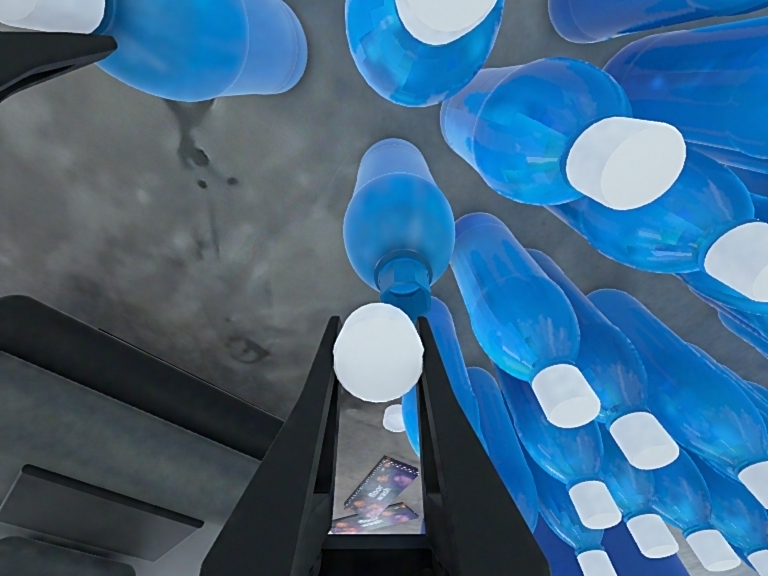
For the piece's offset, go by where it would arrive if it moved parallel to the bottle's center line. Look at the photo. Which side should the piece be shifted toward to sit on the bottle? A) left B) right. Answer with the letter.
B

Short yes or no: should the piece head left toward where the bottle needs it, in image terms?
No

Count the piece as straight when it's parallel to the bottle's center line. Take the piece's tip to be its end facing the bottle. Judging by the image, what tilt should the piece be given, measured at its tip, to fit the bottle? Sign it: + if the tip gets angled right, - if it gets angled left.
2°

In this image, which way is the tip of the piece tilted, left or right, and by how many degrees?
Left, 2 degrees

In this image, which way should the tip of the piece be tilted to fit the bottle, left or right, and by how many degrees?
Right, 2 degrees

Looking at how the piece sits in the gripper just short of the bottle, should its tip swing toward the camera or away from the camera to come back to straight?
Its tip should swing 26° toward the camera.

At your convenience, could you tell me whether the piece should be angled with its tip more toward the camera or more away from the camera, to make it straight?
Toward

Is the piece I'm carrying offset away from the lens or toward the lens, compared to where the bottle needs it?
It's offset toward the lens.

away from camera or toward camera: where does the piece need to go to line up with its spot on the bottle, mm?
away from camera, 1 mm

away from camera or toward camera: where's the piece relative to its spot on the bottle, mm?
toward camera, 1 mm
